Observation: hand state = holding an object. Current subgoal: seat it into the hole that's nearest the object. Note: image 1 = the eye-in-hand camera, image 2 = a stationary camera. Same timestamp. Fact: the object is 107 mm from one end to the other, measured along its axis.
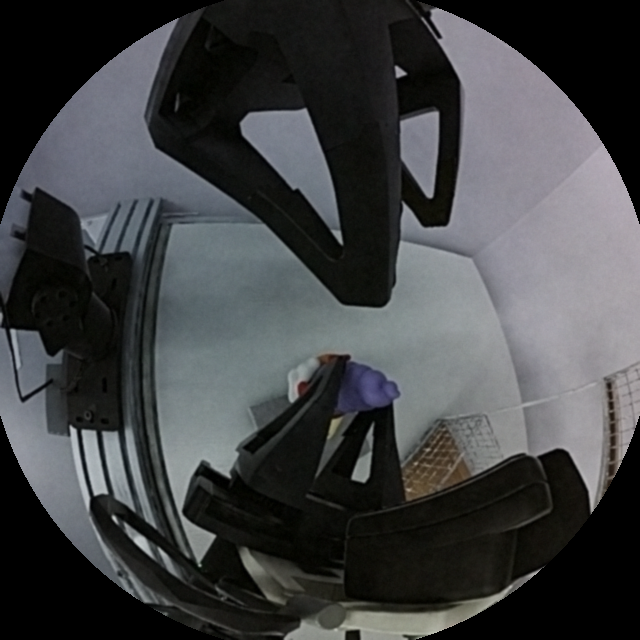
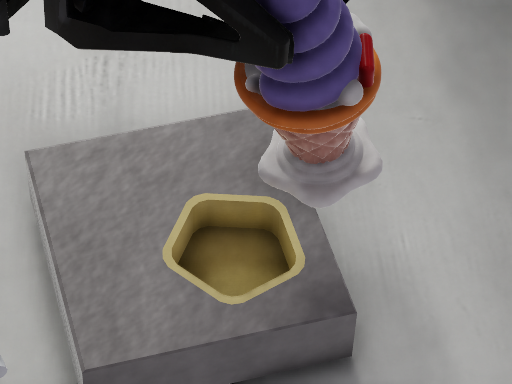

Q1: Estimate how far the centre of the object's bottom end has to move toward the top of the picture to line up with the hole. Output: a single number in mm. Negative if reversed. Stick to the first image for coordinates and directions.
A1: -30
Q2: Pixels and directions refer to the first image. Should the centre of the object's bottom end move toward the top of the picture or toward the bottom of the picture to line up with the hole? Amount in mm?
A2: down, 30 mm
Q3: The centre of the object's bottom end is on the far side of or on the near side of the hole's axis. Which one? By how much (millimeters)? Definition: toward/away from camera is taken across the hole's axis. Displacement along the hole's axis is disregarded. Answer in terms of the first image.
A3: near side, 13 mm
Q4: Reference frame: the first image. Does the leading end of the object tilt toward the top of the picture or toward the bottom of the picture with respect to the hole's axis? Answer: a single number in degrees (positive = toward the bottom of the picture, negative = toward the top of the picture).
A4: -8
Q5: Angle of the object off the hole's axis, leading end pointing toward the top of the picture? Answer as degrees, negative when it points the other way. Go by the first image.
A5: 8
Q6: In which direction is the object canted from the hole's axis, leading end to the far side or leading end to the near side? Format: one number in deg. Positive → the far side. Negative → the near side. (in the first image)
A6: 1
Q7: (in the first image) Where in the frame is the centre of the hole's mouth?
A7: (319, 416)
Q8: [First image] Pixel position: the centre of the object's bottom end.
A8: (309, 385)
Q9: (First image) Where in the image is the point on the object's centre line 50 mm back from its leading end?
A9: (331, 385)
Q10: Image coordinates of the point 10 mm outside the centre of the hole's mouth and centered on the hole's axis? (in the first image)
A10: (323, 415)
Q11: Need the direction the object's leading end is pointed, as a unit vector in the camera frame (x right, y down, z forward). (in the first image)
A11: [-0.35, 0.26, 0.90]
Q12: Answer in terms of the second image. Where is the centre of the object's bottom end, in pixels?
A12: (320, 160)
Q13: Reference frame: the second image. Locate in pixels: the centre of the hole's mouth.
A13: (234, 244)
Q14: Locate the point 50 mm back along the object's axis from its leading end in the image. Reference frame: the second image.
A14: (308, 56)
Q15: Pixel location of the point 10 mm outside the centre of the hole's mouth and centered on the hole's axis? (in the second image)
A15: (234, 226)
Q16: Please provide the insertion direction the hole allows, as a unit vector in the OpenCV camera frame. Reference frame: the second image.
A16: [-0.03, 0.65, 0.76]
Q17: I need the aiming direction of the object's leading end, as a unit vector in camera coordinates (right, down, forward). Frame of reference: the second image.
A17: [0.11, 0.65, 0.76]
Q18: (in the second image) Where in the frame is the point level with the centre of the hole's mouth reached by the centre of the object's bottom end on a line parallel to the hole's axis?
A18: (316, 210)
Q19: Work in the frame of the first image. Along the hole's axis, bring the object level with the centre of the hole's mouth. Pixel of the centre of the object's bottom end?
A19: (301, 389)
